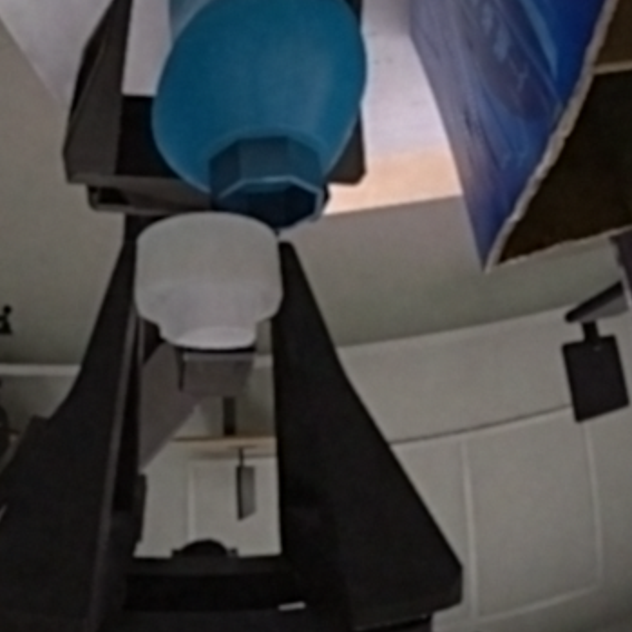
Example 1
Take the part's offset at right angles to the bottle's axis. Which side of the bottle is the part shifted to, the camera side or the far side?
The far side, 6.0 mm.

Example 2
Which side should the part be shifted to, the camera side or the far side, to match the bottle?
The camera side, 6.0 mm.

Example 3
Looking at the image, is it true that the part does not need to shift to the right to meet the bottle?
No

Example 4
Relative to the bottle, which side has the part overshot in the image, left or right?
Left
